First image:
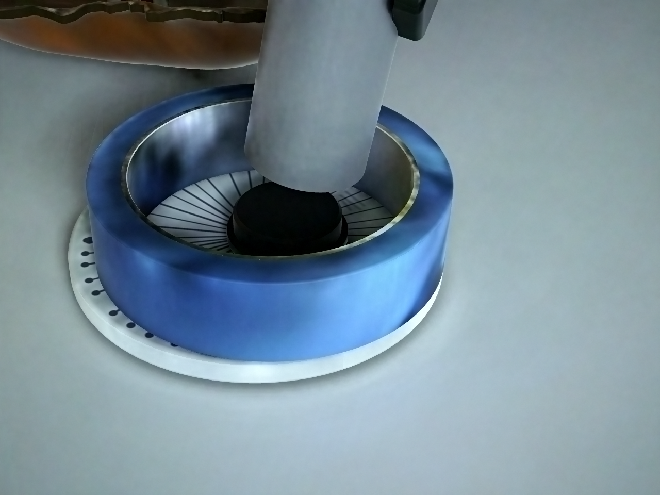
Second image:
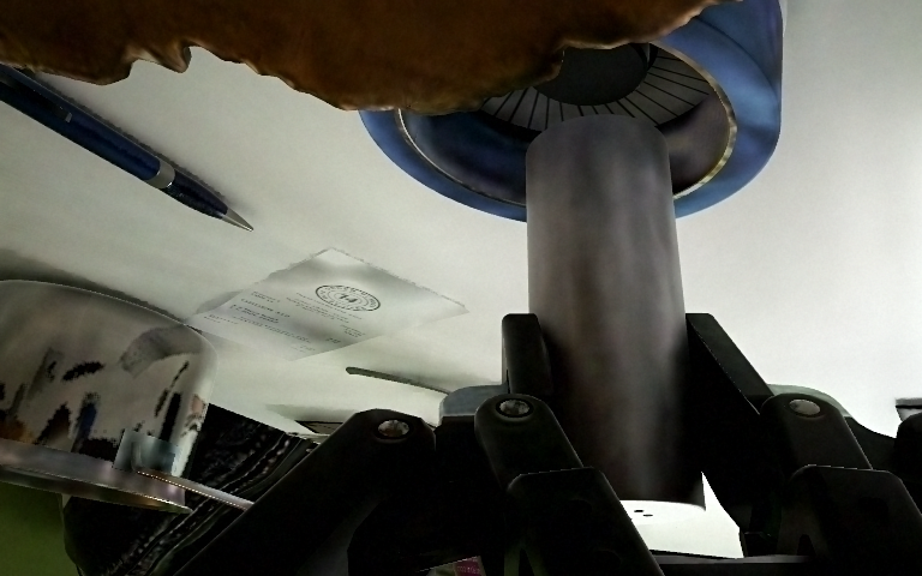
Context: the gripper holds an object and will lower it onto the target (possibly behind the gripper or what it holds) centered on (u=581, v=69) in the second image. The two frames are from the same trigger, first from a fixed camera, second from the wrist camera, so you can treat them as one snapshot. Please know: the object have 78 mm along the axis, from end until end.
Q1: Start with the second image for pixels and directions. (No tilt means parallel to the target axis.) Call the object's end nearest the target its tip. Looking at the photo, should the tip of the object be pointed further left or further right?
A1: It should be pointed further right.
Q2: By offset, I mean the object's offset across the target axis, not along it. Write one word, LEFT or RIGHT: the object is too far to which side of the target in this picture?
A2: RIGHT
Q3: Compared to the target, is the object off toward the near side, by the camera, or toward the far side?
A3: Toward the far side, 4.1 mm.
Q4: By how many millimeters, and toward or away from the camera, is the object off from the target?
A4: 4.1 mm away from the camera.
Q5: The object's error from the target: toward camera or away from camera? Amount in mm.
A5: Away from camera, 4.1 mm.
